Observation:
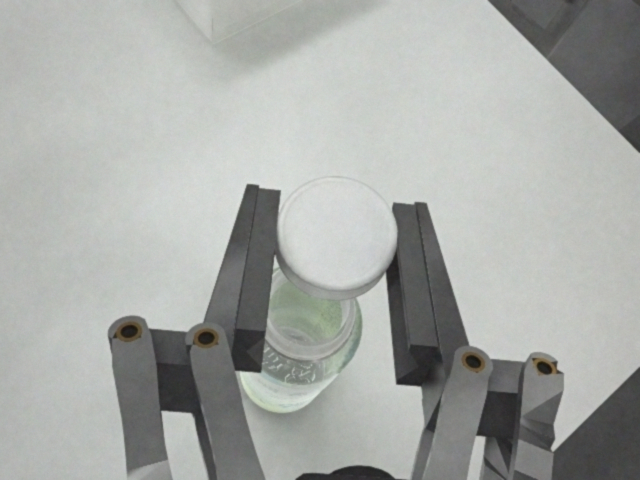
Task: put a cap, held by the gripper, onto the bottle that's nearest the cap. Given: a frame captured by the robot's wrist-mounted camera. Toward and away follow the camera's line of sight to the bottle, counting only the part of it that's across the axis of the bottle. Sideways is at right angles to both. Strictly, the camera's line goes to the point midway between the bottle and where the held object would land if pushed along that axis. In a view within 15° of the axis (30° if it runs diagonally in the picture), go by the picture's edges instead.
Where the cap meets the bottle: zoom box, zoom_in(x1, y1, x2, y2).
zoom_in(180, 90, 450, 360)
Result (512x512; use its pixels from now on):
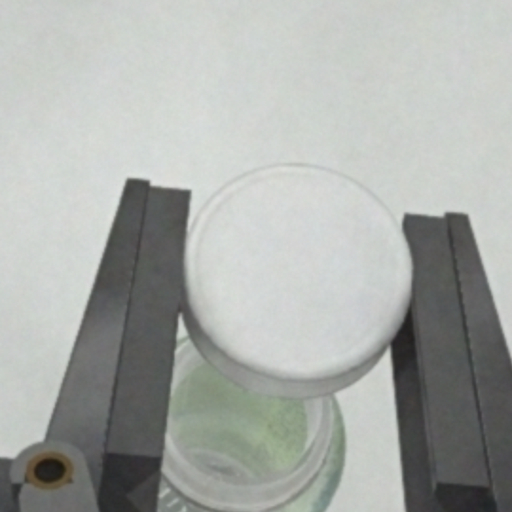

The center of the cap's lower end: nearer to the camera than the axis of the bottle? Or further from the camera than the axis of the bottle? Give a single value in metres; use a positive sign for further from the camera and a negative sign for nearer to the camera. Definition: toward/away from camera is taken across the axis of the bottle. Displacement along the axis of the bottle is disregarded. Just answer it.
0.0127

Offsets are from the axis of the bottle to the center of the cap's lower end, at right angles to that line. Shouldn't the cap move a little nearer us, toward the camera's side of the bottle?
Yes

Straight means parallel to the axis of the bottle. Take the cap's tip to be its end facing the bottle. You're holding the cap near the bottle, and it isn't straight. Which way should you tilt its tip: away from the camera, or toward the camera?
toward

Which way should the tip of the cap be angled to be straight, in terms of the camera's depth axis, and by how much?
Toward the camera, 3°

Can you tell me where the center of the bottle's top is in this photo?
(246, 401)

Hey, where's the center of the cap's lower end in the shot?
(290, 290)

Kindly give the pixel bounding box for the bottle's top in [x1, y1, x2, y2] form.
[161, 320, 330, 485]

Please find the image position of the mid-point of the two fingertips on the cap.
(291, 236)

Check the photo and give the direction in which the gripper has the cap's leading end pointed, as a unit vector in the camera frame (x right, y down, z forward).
[-0.09, 0.33, 0.94]

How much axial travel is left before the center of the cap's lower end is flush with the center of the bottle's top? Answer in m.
0.0324 m

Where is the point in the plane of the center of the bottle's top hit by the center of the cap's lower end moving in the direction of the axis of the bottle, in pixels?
(268, 346)
